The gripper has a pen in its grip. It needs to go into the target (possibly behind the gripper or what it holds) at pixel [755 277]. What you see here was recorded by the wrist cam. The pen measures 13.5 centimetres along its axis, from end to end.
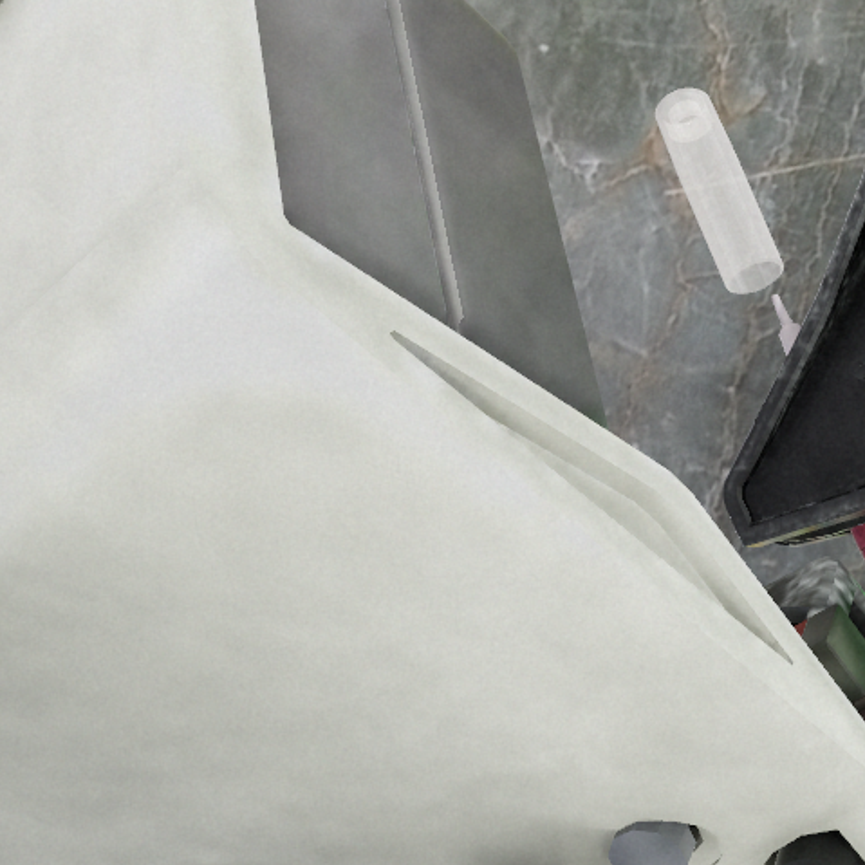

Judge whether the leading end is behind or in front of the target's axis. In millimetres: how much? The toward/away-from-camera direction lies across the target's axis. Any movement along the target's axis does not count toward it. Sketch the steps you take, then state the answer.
Leading end at (774, 296), target at (755, 277)
Gap along the axis ≈ 4.1 mm
Pushed straight in, it lands at (765, 275)
Its miss has a component of 2.5 px away from the viewer
Scale that way ≈ 2.57 px/mm
Offset = 2.5 / 2.57 = 1.0 mm
=> Behind, 1.0 mm
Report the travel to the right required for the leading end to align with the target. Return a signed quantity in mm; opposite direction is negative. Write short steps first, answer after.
Leading end at (774, 296), target at (755, 277)
Gap along the axis ≈ 4.1 mm
Pushed straight in, it lands at (765, 275)
Its miss has a component of 10.3 px to the right
Scale that way ≈ 5.41 px/mm
Offset = 10.3 / 5.41 = 1.9 mm
=> -1.9
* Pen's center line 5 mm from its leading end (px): (785, 320)
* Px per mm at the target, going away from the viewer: 2.6
